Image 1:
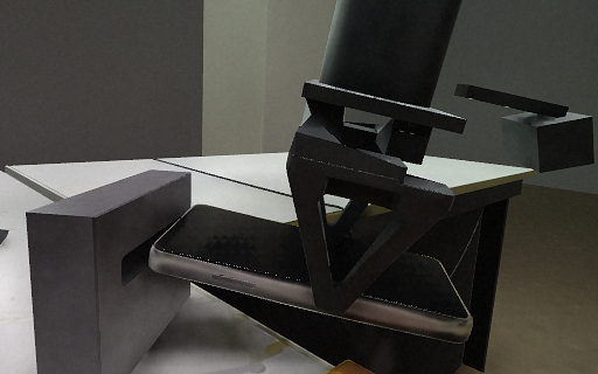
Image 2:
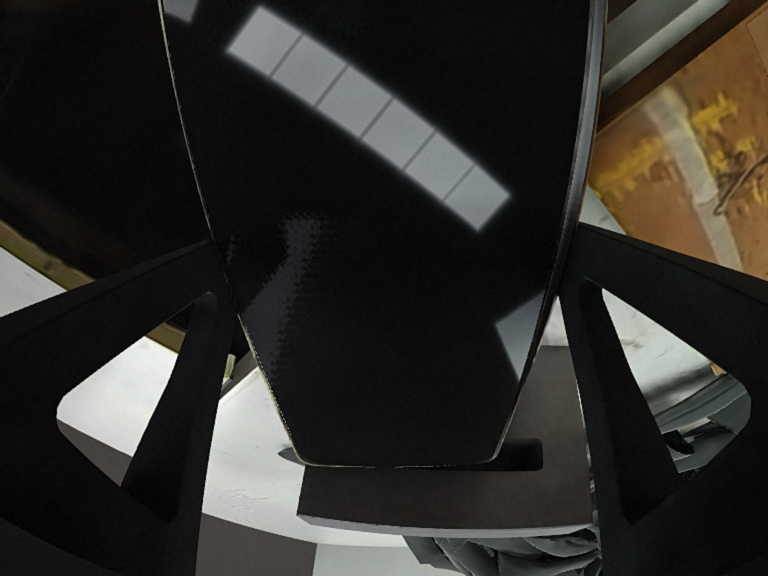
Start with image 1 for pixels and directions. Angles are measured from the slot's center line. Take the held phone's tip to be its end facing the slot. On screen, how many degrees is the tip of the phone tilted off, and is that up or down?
9°, up

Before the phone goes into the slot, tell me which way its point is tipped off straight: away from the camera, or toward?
Toward

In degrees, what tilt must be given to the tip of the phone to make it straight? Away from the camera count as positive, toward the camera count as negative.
+4°

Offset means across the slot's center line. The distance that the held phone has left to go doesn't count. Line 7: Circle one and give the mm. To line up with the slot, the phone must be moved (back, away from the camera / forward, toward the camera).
Forward, toward the camera, 18 mm

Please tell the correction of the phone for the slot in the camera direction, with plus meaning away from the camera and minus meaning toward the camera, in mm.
-18 mm

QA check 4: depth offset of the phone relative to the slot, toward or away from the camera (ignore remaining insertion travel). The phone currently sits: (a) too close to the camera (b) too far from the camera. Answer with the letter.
b

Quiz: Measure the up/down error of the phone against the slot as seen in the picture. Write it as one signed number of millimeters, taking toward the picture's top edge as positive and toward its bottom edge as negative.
+8 mm
